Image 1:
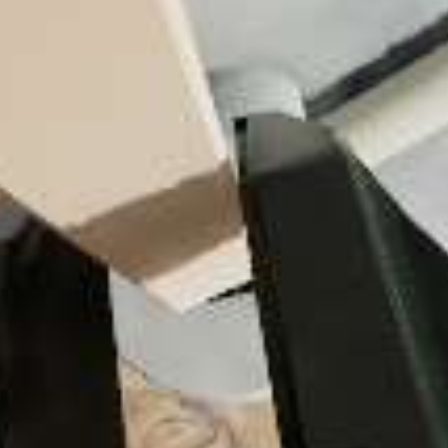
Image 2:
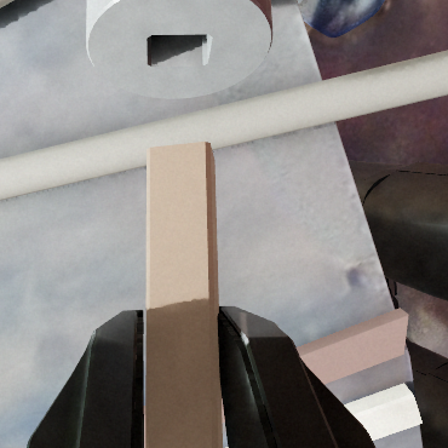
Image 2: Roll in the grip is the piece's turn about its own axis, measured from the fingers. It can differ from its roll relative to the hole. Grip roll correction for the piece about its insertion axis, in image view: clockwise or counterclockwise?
clockwise

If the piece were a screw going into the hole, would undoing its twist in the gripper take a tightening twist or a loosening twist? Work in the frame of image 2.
It would take a tightening twist of 14 degrees.

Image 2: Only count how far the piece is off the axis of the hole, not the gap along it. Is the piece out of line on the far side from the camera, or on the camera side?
On the camera side, 4.1 mm.

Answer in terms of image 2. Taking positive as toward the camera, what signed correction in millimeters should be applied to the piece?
-4.1 mm

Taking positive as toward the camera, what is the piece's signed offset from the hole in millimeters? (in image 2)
+4.1 mm

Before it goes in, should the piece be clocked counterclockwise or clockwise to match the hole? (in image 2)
clockwise

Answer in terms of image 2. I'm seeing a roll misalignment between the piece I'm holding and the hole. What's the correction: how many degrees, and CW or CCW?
13° CW
